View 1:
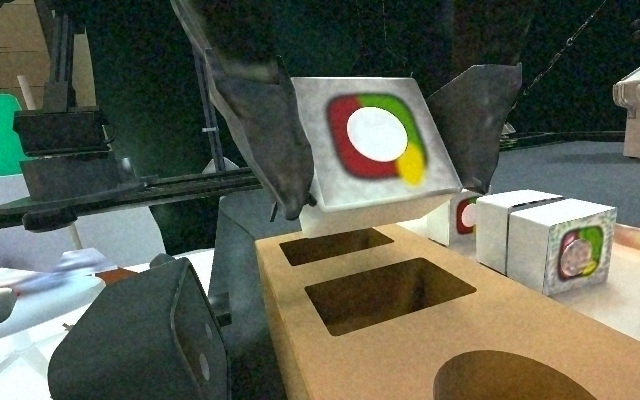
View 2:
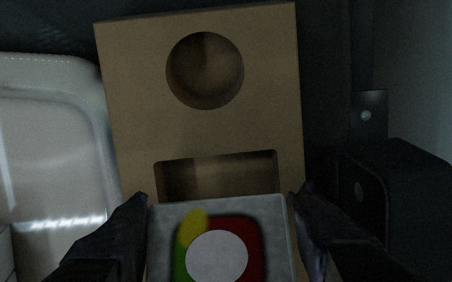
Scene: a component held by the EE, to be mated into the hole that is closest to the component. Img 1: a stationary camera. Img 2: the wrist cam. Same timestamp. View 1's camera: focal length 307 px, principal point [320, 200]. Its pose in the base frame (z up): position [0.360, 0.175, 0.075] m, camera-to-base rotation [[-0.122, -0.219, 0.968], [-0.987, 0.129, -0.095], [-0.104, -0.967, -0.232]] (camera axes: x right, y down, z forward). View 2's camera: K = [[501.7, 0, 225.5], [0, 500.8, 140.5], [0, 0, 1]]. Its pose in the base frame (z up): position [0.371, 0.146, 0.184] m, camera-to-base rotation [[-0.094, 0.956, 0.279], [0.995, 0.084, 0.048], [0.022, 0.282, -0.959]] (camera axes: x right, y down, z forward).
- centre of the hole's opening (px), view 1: [386, 288]
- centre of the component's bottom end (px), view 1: [381, 216]
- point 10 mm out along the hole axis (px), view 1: [383, 254]
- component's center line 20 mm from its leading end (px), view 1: [359, 149]
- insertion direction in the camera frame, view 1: [0.10, 0.97, 0.23]
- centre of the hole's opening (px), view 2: [218, 189]
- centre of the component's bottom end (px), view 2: [219, 216]
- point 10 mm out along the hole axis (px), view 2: [218, 202]
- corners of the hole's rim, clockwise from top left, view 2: [152, 161], [277, 148], [282, 217], [162, 229]
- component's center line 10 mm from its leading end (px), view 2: [220, 247]
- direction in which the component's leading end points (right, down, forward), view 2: [-0.04, -0.77, 0.64]
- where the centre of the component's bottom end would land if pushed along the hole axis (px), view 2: [219, 189]
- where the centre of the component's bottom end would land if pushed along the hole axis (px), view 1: [385, 289]

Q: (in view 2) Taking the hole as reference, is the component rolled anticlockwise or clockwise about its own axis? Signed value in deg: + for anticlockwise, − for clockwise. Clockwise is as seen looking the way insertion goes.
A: 0

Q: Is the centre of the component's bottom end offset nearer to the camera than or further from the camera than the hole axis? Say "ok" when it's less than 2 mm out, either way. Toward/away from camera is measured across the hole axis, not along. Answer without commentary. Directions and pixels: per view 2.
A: ok

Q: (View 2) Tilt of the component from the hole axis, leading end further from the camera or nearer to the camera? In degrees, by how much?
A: 34 degrees nearer

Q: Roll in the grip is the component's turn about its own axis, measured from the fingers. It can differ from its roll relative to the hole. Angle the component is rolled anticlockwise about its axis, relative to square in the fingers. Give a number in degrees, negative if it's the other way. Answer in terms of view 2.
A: 3

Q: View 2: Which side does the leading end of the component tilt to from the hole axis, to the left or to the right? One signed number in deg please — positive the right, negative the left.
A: -1

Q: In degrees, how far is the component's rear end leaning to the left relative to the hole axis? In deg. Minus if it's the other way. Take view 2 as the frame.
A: -1
